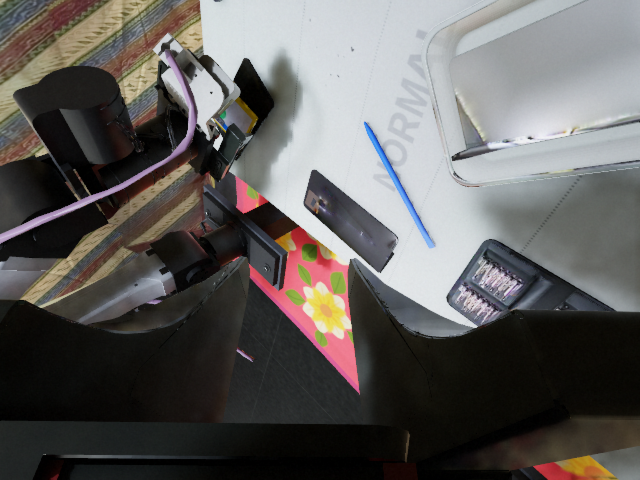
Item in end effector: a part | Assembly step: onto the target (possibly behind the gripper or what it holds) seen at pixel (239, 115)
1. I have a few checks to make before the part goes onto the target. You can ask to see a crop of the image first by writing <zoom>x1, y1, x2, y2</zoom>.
<zoom>160, 30, 360, 230</zoom>
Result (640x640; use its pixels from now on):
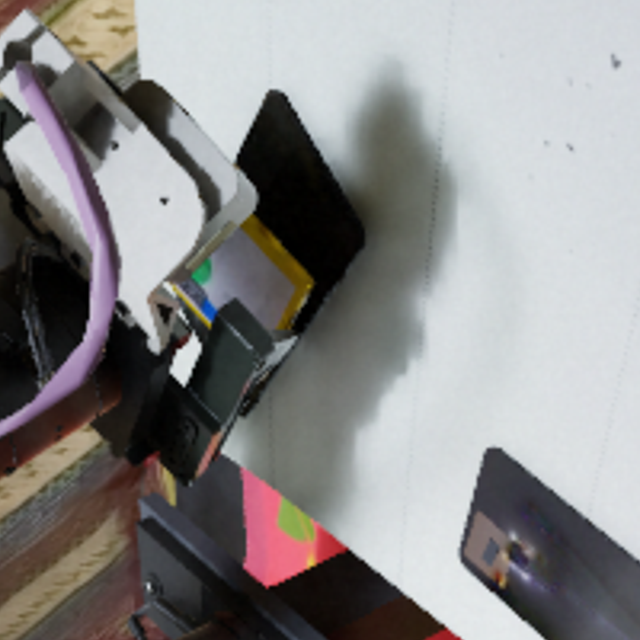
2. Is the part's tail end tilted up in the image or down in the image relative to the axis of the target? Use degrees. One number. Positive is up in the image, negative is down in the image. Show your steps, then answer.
Leading end at (237, 276)
10 mm back along its center line: (220, 286)
If it were straight, that would be at (218, 281)
The difference has a component of 5.8 px down in the image
At about 2.5 px/mm, that's 5.8 / 2.5 = 2.3 mm
Its tail end leans asin(2.3 / 10) = 13° that way, so its leading end points up in the image
Final answer: -13
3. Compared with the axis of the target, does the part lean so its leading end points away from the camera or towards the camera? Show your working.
If it were straight, the part would be seen about 59° from end-on
It's seen about 57° from end-on
Its tail end leans 59 - 57 = 2° towards the camera, so its leading end points away from the camera
Final answer: away
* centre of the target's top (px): (254, 272)
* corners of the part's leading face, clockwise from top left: (204, 157), (316, 281), (265, 378), (167, 272)
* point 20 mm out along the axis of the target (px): (217, 282)
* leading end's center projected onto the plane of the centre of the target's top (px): (261, 270)
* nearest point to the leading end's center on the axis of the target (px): (231, 278)
